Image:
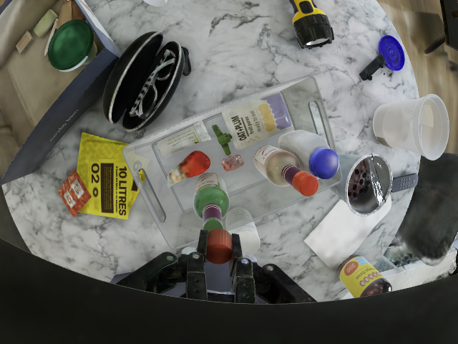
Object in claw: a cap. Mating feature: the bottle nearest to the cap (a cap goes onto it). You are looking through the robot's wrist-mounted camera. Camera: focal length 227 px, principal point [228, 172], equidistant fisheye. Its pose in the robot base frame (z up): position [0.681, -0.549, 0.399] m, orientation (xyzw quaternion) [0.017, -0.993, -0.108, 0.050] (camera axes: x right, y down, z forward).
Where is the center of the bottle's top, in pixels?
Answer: [213, 228]
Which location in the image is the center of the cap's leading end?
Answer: [218, 239]
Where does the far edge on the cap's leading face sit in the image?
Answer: [219, 249]
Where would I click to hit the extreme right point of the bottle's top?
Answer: [222, 228]
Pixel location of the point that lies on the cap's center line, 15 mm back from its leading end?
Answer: [218, 249]
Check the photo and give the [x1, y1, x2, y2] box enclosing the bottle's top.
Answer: [203, 220, 222, 237]
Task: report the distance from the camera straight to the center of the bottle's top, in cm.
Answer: 24.2 cm
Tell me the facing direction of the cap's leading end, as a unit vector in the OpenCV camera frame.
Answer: [-0.03, -0.33, 0.94]
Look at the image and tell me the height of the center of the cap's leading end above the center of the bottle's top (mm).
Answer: 34.9
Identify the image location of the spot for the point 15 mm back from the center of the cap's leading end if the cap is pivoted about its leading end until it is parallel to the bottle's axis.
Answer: [219, 247]
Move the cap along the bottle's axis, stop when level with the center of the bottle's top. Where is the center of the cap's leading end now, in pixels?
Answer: [216, 223]
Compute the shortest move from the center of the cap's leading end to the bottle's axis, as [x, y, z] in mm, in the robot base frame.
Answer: [3.9, 6.9, 0.0]
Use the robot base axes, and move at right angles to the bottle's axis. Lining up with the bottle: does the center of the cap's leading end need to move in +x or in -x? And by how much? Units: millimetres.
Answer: 3.9 mm +x
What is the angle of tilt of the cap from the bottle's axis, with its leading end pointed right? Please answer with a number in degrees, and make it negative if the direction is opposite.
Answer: 4
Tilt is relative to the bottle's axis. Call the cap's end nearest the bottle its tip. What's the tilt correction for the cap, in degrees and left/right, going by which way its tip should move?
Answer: 4° left
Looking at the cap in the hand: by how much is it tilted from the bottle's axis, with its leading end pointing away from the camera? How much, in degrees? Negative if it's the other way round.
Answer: -7
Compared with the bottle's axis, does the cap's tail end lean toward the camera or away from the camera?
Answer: Away
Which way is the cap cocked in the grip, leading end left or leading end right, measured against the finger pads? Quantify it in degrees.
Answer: 0°
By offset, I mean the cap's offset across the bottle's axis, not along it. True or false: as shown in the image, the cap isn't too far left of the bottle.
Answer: True
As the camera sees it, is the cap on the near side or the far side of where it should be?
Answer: the near side
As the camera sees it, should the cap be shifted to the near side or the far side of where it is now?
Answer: the far side
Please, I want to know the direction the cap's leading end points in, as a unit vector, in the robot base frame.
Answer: [-0.06, -0.12, -0.99]
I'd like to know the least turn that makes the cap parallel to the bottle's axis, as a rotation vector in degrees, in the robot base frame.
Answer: [7, -4, 0]
